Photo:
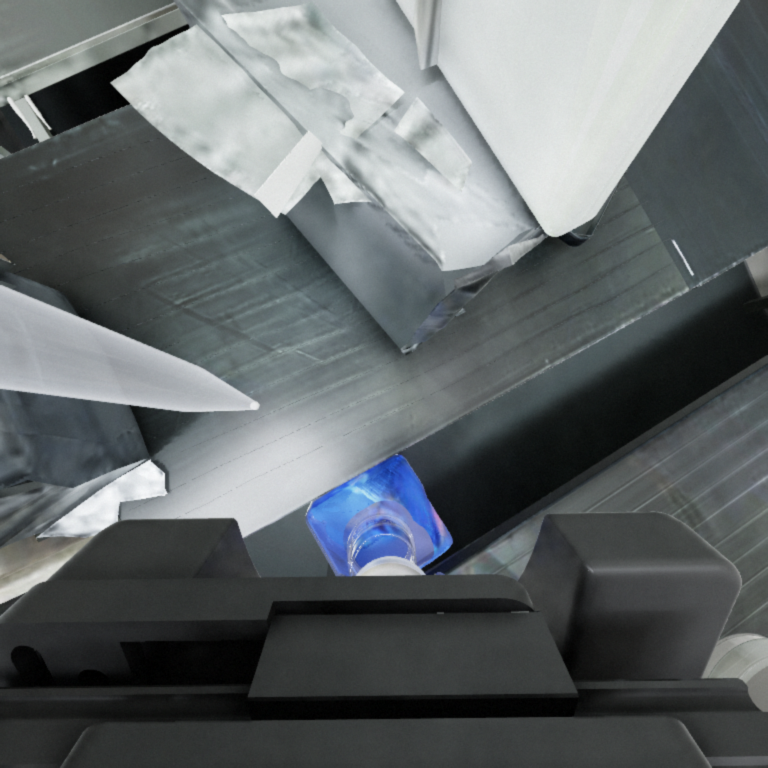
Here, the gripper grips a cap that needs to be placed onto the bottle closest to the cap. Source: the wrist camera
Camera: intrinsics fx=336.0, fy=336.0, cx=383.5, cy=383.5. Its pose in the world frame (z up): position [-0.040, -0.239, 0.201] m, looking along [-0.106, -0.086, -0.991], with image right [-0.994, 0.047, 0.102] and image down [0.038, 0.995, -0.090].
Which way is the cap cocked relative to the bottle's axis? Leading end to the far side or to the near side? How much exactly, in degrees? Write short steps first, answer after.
Leading end at (391, 607)
10 mm back along its center line: (391, 612)
If it were straight, that would be at (394, 621)
The difference has a component of 8.4 px to the near side
At about 2.52 px/mm, that's 8.4 / 2.52 = 3.3 mm
Its back end leans asin(3.3 / 10) = 19° that way, so its leading end points to the far side
Final answer: Far side, 19 degrees

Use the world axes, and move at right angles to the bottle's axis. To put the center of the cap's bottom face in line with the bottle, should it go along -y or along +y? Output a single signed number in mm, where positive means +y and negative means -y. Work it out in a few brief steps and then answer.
Move right ≈ 0.5 mm, along [-0.98, -0.18, 0.00]
Move to the far side ≈ -10.4 mm, along [-0.18, 0.98, 0.00]
y: 0.5 × -0.18 + -10.4 × 0.98 = -10.3 mm
Final answer: -10.3

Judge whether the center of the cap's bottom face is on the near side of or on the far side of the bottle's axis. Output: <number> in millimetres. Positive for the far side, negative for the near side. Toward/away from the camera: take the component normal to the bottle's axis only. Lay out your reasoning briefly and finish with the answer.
Leading end at (391, 607), bottle at (383, 567)
Gap along the axis ≈ 15.3 mm
Pushed straight on, it lands at (387, 589)
Its miss has a component of 21.9 px to the far side
Scale that way ≈ 2.12 px/mm
Offset = 21.9 / 2.12 = 10.3 mm
Final answer: +10.3

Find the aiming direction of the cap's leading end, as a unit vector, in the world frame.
[-0.09, 0.32, -0.94]

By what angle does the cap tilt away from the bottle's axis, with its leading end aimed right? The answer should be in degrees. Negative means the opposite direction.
+2

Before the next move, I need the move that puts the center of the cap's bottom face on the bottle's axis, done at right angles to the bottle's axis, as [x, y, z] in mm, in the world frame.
[1.3, -10.3, 0.0]
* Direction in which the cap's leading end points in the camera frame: [0.01, 0.40, 0.92]
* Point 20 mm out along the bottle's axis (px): (388, 588)
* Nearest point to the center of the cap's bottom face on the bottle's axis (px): (387, 583)
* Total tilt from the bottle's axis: 20 degrees
